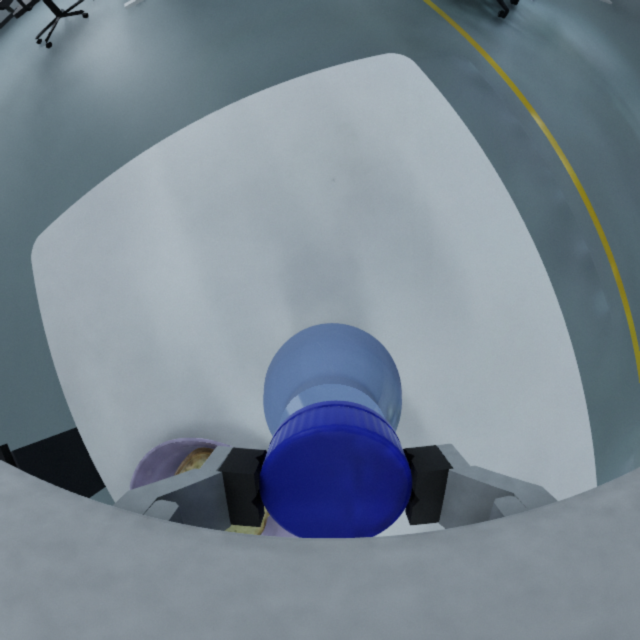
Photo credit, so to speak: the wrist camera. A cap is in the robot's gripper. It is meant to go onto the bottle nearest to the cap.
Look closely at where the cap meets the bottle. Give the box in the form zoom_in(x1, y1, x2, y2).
zoom_in(250, 340, 480, 570)
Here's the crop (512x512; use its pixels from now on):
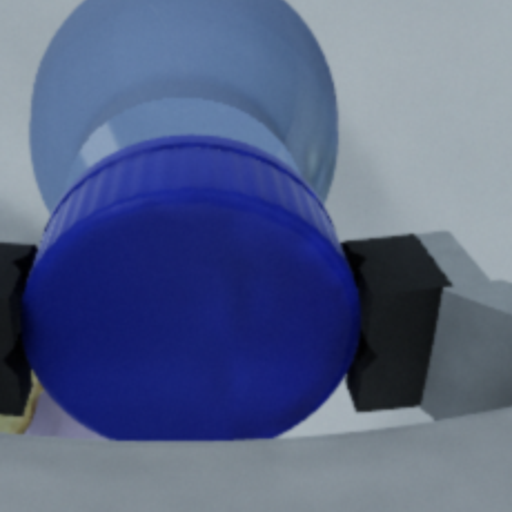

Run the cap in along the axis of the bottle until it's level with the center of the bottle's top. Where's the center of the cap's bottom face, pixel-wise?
(188, 257)

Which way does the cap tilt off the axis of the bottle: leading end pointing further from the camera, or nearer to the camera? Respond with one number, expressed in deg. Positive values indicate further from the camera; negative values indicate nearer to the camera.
-5.4

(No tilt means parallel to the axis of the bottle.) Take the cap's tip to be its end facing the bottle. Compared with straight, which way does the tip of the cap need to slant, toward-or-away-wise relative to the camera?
Away from the camera

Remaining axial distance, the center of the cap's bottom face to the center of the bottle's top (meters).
0.0045 m

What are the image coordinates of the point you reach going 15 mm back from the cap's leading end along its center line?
(189, 330)

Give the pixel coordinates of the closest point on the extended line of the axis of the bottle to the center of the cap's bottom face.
(187, 225)

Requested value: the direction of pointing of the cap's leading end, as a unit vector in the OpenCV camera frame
[0.04, -0.06, 1.00]

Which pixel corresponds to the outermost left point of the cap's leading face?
(42, 270)

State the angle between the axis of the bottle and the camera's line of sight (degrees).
19.5°

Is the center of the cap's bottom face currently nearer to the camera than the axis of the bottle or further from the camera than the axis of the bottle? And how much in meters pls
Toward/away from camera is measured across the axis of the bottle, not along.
Further, 0.0067 m

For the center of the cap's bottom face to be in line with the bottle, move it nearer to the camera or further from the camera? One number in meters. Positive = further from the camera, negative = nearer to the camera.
-0.0067

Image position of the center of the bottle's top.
(187, 214)

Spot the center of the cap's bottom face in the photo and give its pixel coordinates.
(189, 270)

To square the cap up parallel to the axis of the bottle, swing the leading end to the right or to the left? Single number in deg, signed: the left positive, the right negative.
+0.8

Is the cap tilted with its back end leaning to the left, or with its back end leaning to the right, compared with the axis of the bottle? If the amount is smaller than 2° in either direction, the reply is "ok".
ok
